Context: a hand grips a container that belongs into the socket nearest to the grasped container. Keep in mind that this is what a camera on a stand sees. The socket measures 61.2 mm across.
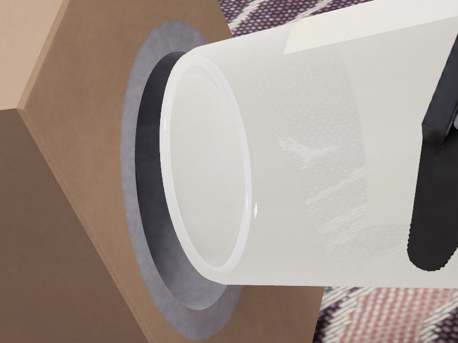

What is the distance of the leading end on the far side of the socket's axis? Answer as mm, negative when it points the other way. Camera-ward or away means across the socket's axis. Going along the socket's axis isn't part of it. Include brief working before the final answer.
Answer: Leading end at [200, 170], socket at [191, 180]
Gap along the axis ≈ 3.3 mm
Pushed straight in, it lands at [187, 171]
Its miss has a component of 3.7 px closer to the camera
Scale that way ≈ 1.71 px/mm
Offset = 3.7 / 1.71 = 2.2 mm
Answer: -2.2
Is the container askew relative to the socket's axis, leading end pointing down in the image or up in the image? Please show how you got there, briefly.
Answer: Leading end at [200, 170]
50 mm back along its center line: [409, 142]
If it were straight, that would be at [407, 150]
The difference has a component of 8.1 px up in the image
At about 4.52 px/mm, that's 8.1 / 4.52 = 1.8 mm
Its rear end leans asin(1.8 / 50) = 2° that way, so its leading end points down in the image
Answer: Down
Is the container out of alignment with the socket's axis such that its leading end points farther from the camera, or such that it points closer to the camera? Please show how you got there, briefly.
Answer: If it were straight, the container would be seen about 67° from end-on
It's seen about 69° from end-on
Its rear end leans 69 - 67 = 2° farther from the camera, so its leading end points closer to the camera
Answer: Closer
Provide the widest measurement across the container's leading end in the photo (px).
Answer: 226 px
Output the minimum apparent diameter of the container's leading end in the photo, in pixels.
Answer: 81 px
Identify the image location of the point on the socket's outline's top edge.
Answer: [179, 51]
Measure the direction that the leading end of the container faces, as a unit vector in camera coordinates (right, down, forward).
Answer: [-0.90, 0.12, 0.41]
